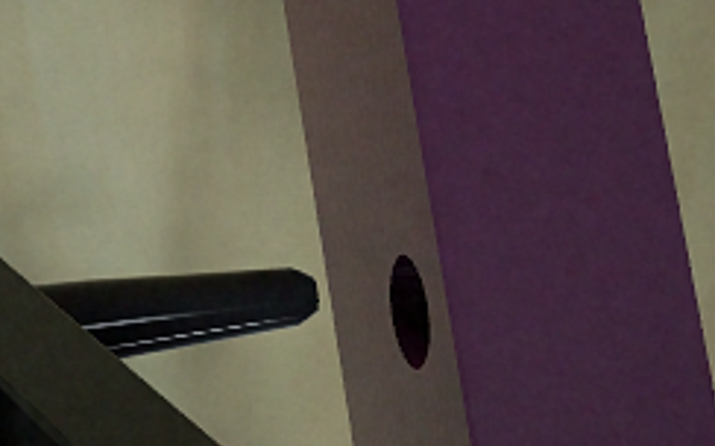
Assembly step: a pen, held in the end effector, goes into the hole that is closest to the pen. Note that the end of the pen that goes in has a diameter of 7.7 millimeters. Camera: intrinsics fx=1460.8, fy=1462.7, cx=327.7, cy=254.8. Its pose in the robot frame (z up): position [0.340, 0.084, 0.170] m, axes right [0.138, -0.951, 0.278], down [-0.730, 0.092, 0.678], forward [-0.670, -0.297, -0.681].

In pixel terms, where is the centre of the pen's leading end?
(313, 294)
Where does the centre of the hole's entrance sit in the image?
(409, 312)
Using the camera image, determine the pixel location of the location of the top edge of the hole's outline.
(401, 254)
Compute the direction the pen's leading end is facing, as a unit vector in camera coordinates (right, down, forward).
[0.96, -0.11, 0.27]
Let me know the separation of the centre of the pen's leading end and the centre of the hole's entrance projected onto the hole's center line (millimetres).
10.9 mm
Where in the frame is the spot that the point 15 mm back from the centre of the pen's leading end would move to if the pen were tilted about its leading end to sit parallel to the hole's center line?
(163, 313)
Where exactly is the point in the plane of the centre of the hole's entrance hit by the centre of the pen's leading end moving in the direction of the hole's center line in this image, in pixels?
(418, 280)
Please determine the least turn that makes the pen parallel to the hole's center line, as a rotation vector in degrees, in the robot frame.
[0, 0, 0]
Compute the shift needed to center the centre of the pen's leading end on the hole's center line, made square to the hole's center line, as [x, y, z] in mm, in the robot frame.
[-5.0, -0.2, -0.6]
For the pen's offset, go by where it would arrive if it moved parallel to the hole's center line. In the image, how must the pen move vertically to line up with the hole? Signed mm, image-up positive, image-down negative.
-3.0 mm
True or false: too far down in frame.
False
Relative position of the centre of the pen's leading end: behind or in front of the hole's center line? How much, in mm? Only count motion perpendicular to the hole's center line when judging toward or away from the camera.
In front, 4.1 mm
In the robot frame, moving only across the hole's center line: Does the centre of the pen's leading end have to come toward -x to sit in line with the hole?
Yes
